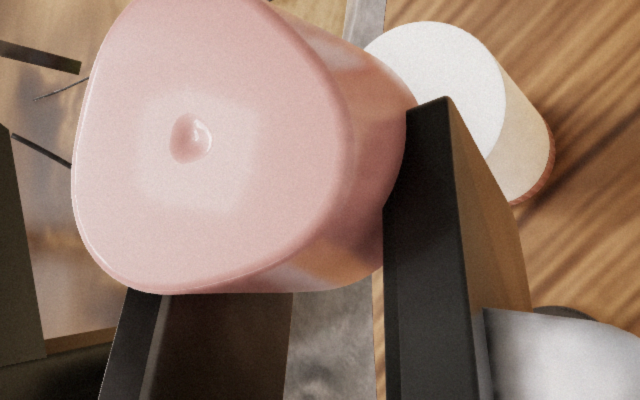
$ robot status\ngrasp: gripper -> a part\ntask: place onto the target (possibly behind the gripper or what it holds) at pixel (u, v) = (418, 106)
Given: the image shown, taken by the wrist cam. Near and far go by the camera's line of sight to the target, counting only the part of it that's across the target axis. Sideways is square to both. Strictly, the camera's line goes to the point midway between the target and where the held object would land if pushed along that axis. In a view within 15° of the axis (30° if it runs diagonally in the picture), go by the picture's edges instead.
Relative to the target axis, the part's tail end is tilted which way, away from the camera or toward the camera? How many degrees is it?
Away, 0.7°

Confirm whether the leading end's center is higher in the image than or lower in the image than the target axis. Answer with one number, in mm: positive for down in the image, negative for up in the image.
12.0
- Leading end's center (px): [311, 166]
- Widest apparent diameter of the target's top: 175 px
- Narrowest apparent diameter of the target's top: 164 px
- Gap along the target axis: 36.0 mm
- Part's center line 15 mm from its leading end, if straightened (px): [247, 153]
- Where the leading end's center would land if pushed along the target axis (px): [402, 183]
